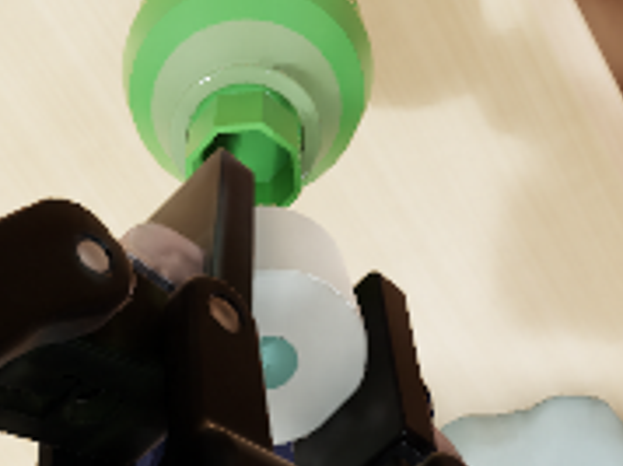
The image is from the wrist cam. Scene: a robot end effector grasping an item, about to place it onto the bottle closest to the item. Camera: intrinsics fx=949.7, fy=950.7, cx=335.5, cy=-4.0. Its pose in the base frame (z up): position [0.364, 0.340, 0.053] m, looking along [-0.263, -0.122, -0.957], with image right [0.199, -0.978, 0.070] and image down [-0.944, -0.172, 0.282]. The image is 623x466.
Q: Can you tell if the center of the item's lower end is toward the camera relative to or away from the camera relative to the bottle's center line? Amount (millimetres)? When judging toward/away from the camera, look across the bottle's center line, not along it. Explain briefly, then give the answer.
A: Leading end at (257, 284), bottle at (243, 176)
Gap along the axis ≈ 35.3 mm
Pushed straight on, it lands at (259, 184)
Its miss has a component of 7.8 px away from the camera
Scale that way ≈ 4.49 px/mm
Offset = 7.8 / 4.49 = 1.7 mm
Answer: 1.7 mm away
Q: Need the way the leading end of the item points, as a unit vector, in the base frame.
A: [-0.03, 0.08, -1.00]
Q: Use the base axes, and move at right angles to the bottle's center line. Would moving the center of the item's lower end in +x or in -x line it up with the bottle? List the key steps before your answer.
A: Move right ≈ -3.1 mm, along [0.15, -0.99, 0.00]
Move away from the camera ≈ -1.7 mm, along [-0.99, -0.15, 0.00]
x: -3.1 × 0.15 + -1.7 × -0.99 = 1.2 mm
Answer: +x
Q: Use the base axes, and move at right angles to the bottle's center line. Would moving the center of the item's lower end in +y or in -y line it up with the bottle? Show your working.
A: Move right ≈ -3.1 mm, along [0.15, -0.99, 0.00]
Move away from the camera ≈ -1.7 mm, along [-0.99, -0.15, 0.00]
y: -3.1 × -0.99 + -1.7 × -0.15 = 3.3 mm
Answer: +y
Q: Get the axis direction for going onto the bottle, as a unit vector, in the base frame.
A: [0.00, 0.00, -1.00]
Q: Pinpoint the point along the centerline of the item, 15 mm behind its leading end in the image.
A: (264, 339)
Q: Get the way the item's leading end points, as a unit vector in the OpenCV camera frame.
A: [-0.15, -0.26, 0.95]
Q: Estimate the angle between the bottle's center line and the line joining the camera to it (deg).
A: 27
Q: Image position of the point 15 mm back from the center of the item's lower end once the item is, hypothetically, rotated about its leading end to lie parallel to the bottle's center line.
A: (256, 341)
